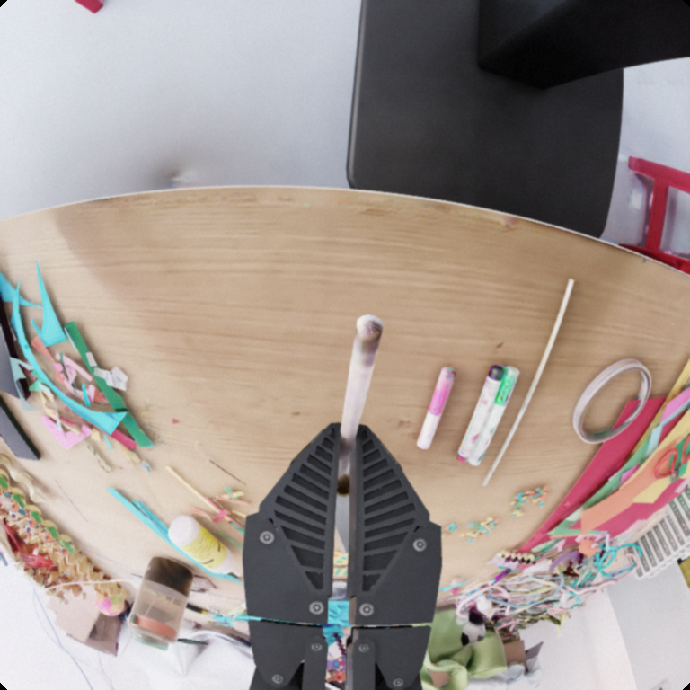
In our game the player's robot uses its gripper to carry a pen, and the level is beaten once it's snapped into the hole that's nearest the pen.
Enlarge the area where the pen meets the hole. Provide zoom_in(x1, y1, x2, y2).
zoom_in(280, 450, 380, 550)
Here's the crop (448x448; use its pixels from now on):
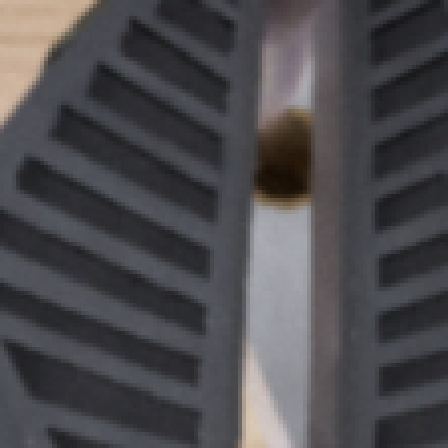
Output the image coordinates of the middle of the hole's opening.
(284, 156)
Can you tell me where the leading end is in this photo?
(263, 122)
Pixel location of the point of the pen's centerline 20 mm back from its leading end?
(272, 81)
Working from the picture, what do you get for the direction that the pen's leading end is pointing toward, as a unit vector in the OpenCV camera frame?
[-0.07, 0.60, 0.80]
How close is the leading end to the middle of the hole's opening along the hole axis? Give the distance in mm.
Unclear from nearly end-on: roughly 0 to 12 mm. A side view would help.
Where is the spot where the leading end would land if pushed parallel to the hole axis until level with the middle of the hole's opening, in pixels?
(261, 129)
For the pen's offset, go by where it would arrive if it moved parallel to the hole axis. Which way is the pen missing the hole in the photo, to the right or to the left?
It's missing it to the left.
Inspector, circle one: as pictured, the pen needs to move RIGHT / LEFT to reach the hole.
Right
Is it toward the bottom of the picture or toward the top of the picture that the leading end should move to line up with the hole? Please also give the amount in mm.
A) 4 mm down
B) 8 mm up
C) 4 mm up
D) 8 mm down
A
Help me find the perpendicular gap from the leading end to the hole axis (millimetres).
5
